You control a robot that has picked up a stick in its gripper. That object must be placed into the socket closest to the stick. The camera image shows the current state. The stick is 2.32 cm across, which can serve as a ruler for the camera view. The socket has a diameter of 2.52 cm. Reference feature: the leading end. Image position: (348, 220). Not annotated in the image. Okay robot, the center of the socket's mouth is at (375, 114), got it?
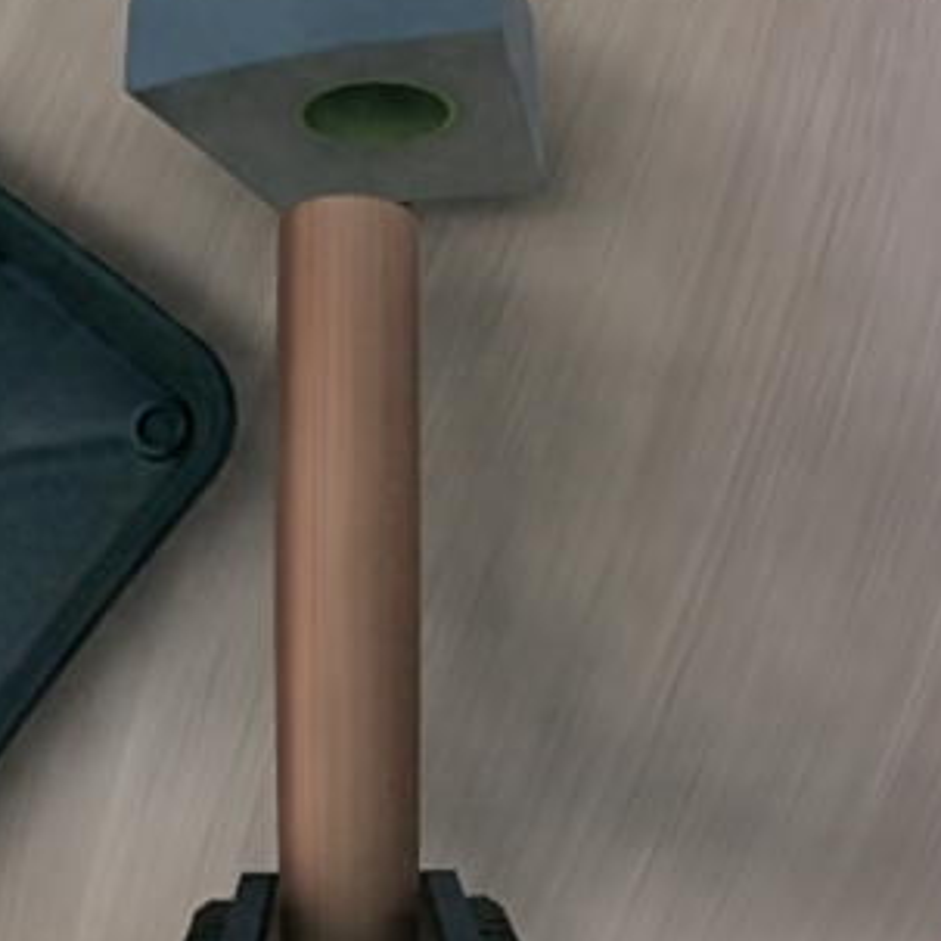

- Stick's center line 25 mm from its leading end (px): (347, 358)
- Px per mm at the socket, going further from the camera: 2.4
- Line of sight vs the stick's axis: 65.2 degrees
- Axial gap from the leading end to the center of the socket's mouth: 21.6 mm
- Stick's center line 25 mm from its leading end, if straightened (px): (351, 361)
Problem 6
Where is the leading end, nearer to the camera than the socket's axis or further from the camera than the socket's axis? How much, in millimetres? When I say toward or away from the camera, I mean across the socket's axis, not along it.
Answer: 1.9 mm nearer
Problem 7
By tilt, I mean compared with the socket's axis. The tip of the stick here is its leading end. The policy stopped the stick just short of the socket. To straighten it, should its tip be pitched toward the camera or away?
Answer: Its tip should be pitched toward the camera.
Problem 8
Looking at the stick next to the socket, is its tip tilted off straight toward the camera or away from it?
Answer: Its tip is tilted off away from the camera.
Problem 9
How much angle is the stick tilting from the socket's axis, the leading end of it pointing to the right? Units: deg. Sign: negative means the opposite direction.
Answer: 1.2
